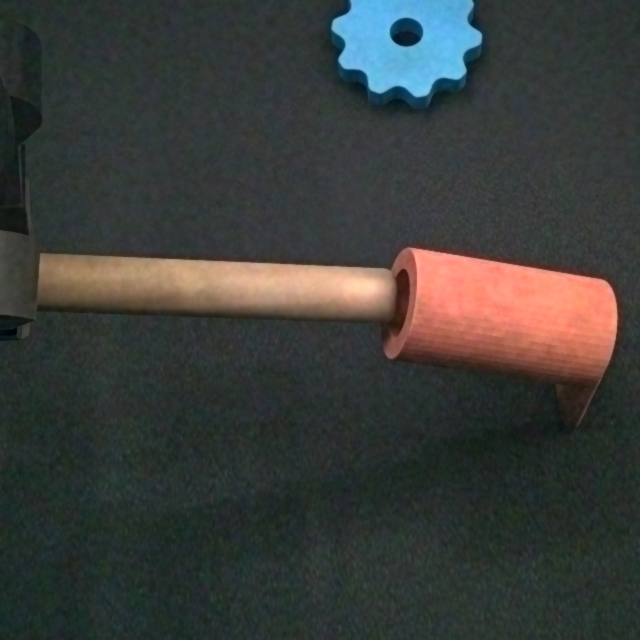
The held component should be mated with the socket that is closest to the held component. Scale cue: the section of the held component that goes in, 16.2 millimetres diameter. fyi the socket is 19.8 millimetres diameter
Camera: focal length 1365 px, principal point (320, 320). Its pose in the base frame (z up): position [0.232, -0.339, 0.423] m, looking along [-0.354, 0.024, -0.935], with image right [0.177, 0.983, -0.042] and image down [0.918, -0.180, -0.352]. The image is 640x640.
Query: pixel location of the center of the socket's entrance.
(398, 303)
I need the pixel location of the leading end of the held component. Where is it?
(392, 296)
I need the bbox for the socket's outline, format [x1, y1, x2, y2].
[387, 268, 409, 338]
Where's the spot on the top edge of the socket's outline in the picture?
(403, 268)
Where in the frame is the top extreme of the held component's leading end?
(393, 269)
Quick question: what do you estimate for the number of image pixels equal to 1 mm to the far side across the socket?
1.0
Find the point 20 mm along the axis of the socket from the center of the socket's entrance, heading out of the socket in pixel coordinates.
(330, 292)
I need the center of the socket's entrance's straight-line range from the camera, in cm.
38.5 cm
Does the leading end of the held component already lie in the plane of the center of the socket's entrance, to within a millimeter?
yes
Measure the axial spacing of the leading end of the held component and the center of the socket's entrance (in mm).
1
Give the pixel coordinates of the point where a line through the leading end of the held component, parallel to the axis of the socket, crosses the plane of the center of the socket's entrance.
(394, 296)
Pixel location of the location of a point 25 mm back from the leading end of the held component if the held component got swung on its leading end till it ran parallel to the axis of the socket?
(307, 283)
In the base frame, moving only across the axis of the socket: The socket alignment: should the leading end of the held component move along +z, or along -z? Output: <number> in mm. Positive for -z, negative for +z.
-4
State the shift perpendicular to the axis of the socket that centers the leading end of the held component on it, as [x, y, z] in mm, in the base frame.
[3.7, 0.4, 3.8]
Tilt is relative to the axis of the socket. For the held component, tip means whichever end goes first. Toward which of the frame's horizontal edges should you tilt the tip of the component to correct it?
Toward the bottom edge
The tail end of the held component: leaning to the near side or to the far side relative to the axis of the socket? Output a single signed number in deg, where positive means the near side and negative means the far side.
-1
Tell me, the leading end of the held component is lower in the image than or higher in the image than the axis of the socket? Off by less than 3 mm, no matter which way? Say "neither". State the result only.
neither
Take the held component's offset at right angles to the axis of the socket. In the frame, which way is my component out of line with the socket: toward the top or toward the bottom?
top
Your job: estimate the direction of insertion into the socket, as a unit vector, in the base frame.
[0.22, 0.93, -0.31]
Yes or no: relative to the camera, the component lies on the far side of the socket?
Yes
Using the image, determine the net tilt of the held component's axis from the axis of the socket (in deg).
7
